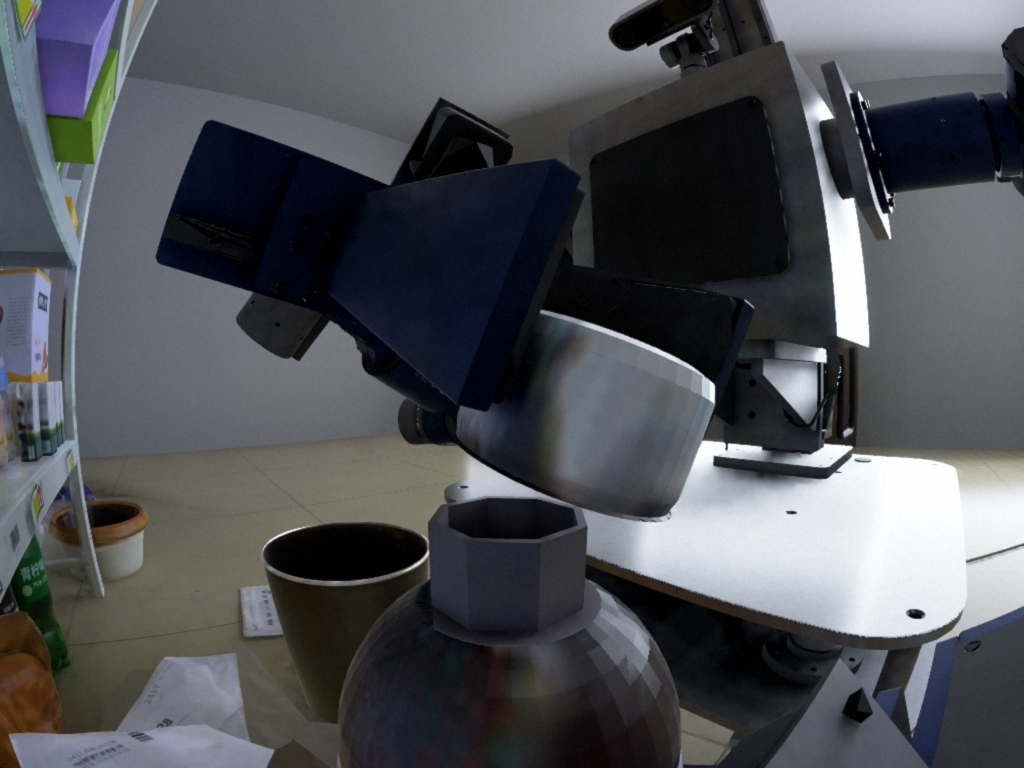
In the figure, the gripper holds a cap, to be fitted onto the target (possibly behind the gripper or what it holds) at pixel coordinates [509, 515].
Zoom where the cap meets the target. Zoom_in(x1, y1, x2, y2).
zoom_in(330, 258, 840, 768)
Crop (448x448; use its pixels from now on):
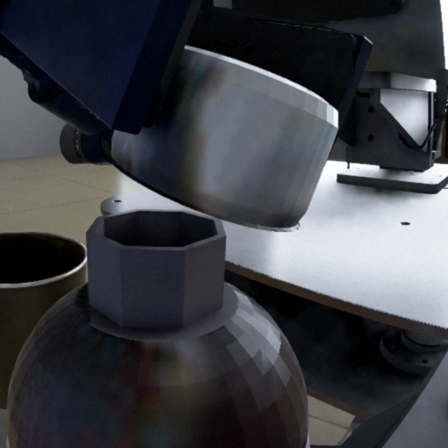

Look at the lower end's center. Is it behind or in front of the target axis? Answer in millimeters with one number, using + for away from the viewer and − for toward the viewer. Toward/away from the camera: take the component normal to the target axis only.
-11

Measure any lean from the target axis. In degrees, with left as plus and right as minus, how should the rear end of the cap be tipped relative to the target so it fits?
+20.4°

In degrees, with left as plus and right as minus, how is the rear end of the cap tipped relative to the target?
-20.4°

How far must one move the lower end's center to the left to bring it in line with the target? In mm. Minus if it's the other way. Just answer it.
8

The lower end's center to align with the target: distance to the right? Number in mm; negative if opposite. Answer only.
-8

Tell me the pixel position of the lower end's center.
[204, 186]

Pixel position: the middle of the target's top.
[157, 225]

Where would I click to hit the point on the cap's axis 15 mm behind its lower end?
[238, 96]

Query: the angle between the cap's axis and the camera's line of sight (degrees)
79.3°

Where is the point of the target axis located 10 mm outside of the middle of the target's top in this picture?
[157, 173]

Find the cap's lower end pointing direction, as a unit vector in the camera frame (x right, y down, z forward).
[-0.34, 0.94, 0.05]

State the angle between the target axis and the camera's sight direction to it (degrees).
72.4°

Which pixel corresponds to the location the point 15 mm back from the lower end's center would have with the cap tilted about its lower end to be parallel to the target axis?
[204, 89]

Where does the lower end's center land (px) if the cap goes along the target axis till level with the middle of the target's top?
[203, 245]

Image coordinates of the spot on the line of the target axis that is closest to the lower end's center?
[157, 174]
